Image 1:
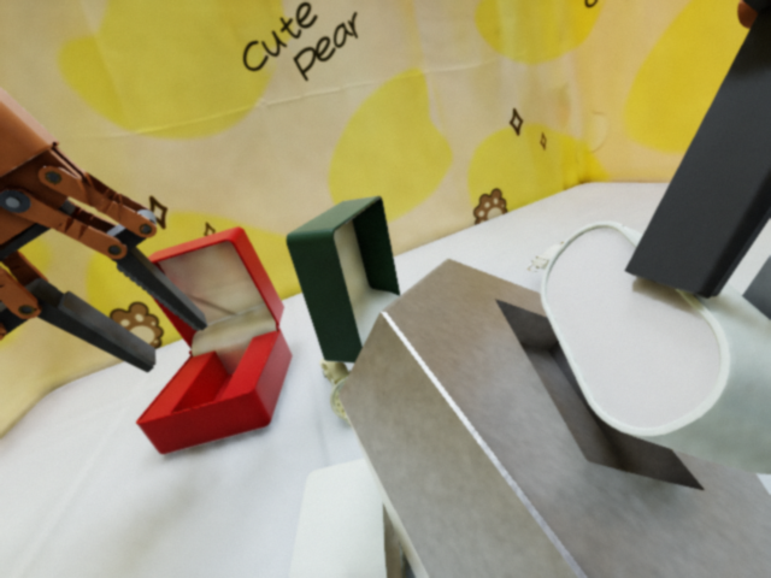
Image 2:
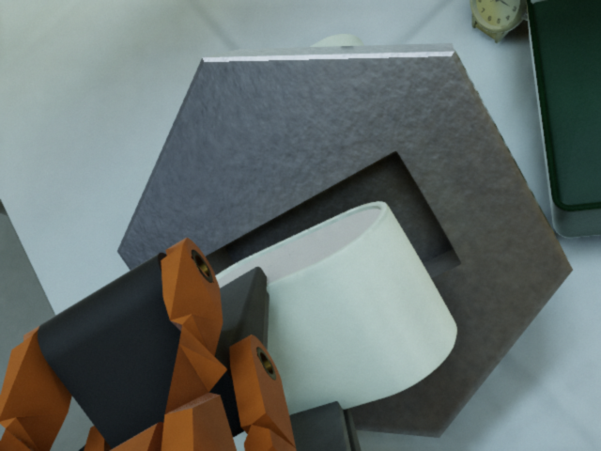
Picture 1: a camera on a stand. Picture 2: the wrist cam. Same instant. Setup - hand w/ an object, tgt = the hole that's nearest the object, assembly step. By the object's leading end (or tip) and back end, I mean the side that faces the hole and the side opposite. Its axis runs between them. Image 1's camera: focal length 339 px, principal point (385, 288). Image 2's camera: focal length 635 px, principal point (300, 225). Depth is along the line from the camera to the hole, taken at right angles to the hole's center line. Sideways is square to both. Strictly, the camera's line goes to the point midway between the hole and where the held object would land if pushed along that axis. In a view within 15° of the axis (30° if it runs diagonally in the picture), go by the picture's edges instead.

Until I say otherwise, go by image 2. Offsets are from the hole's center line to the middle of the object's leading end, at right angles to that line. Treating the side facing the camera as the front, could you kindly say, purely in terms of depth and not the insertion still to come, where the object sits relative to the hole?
Behind it

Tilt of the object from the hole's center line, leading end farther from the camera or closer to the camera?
closer

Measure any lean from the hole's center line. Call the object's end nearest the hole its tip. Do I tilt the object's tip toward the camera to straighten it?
No.

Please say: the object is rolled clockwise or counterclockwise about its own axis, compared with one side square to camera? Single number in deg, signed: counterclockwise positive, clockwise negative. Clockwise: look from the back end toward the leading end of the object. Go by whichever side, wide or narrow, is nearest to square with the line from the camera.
-33

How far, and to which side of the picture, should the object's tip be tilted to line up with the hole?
5° to the left

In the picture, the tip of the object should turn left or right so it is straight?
left

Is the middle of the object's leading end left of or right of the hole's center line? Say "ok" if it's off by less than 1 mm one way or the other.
right

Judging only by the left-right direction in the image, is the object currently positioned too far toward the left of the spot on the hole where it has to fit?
No

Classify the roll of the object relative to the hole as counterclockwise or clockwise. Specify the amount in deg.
1 degree clockwise

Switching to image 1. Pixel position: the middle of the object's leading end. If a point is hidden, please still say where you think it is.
(607, 365)

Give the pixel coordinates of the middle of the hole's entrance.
(576, 373)

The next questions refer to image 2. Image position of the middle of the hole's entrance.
(328, 260)

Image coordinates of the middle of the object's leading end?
(328, 287)

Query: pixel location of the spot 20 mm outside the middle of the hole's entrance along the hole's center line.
(317, 285)

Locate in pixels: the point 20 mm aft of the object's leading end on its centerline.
(309, 320)

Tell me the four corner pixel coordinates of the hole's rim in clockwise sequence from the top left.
(203, 257), (397, 150), (463, 264), (269, 355)

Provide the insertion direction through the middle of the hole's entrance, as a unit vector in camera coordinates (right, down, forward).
[0.20, -0.32, 0.93]

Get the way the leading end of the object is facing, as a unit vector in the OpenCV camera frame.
[0.32, -0.40, 0.86]

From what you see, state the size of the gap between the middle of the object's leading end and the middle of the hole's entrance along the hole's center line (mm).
8.2

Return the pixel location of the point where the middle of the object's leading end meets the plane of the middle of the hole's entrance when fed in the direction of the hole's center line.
(332, 277)

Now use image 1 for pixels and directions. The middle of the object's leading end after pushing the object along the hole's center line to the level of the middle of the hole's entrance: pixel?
(592, 381)

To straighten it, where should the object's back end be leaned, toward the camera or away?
It should be leaned away from the camera.

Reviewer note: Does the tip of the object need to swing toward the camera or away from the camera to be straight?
The tip needs to swing 5° toward the camera.

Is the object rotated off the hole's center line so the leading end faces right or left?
left

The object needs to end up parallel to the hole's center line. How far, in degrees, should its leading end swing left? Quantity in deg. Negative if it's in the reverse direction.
-8
